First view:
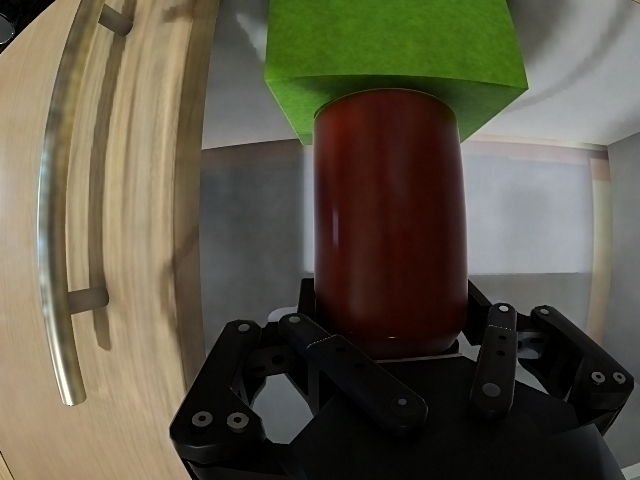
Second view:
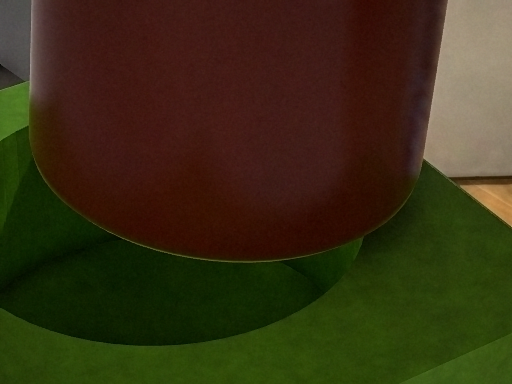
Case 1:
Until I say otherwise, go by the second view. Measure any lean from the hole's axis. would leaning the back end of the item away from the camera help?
no
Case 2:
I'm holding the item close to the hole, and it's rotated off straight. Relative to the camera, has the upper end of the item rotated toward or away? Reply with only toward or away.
away
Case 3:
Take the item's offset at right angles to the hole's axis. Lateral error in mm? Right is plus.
12.5 mm
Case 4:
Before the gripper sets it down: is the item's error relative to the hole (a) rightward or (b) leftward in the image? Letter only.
a
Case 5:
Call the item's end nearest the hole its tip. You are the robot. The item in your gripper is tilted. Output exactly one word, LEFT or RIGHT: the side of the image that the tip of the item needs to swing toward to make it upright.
RIGHT
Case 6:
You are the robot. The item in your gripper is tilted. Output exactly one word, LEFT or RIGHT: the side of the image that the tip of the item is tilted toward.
LEFT
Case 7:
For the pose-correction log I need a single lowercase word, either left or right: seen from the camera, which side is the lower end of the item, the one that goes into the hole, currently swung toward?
left
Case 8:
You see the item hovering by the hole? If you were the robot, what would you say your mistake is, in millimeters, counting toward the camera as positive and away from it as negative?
-8.7 mm
